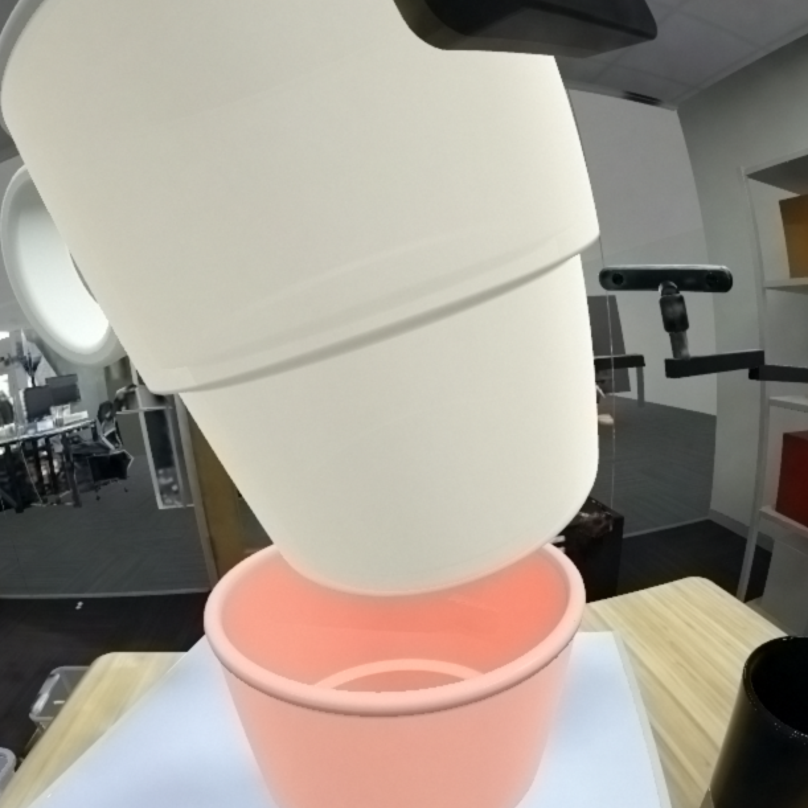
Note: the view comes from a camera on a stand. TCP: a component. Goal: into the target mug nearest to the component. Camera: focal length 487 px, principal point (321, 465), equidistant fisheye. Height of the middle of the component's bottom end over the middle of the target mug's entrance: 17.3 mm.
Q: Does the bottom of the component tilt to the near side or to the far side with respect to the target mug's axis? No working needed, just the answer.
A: far side

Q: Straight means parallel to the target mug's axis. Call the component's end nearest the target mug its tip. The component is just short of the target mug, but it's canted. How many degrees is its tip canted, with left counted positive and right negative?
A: -13°

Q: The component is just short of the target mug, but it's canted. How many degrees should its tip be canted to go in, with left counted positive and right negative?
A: +13°

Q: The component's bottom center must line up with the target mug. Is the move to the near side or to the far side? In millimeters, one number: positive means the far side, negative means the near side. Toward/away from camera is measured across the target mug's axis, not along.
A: +5.1

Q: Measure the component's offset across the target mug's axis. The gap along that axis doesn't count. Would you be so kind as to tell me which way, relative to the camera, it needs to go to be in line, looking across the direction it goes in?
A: Away from the camera
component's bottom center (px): (433, 482)
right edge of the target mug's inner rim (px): (561, 564)
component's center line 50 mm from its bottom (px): (300, 128)
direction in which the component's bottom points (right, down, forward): [0.37, 0.83, 0.41]
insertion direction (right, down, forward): [0.11, 0.97, 0.22]
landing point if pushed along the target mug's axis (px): (437, 590)
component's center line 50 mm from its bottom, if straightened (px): (394, 137)
